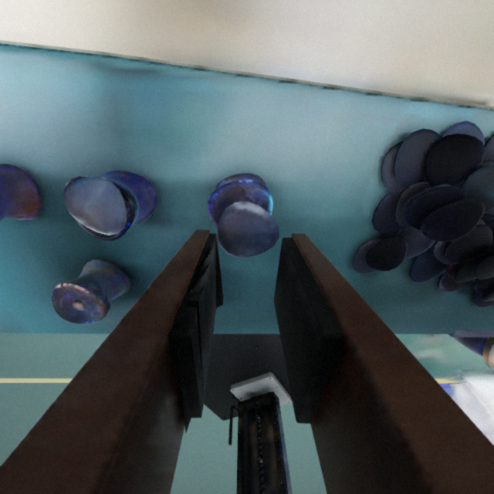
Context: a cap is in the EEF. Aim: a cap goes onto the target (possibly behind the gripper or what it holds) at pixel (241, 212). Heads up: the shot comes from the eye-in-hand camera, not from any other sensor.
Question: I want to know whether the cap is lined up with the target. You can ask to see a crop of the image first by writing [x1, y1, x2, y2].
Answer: [180, 150, 320, 290]
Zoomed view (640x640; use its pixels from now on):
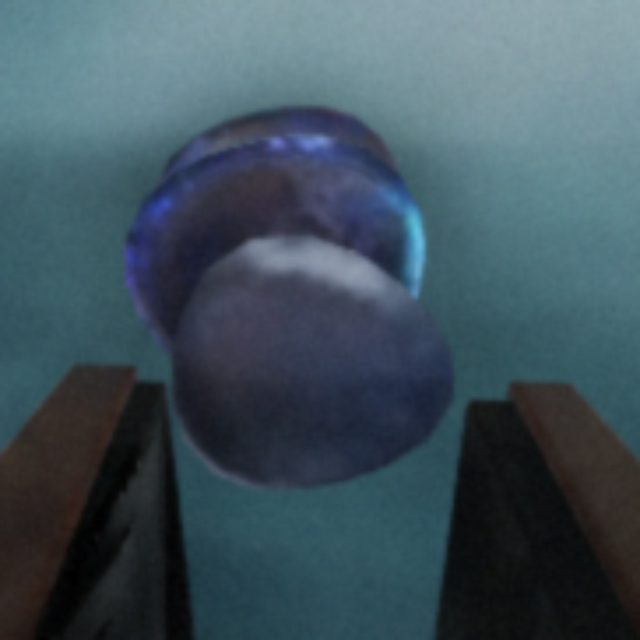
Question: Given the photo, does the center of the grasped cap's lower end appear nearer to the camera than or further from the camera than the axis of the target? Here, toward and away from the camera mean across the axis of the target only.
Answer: further
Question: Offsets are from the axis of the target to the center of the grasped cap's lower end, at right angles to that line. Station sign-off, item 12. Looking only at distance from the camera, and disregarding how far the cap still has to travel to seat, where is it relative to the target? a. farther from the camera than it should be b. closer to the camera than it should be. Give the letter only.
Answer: a
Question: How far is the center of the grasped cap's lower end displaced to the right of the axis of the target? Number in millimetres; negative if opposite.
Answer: 2.0
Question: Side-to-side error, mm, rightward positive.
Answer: 2.0 mm
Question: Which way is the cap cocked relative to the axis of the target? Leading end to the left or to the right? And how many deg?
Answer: 0°
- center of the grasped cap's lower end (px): [306, 370]
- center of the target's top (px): [279, 287]
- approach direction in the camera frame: [-0.02, -0.44, 0.90]
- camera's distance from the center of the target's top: 7.0 cm
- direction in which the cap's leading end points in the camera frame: [-0.01, -0.54, 0.84]
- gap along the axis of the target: 8.2 mm
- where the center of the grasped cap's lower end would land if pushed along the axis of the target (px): [304, 333]
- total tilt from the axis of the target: 7°
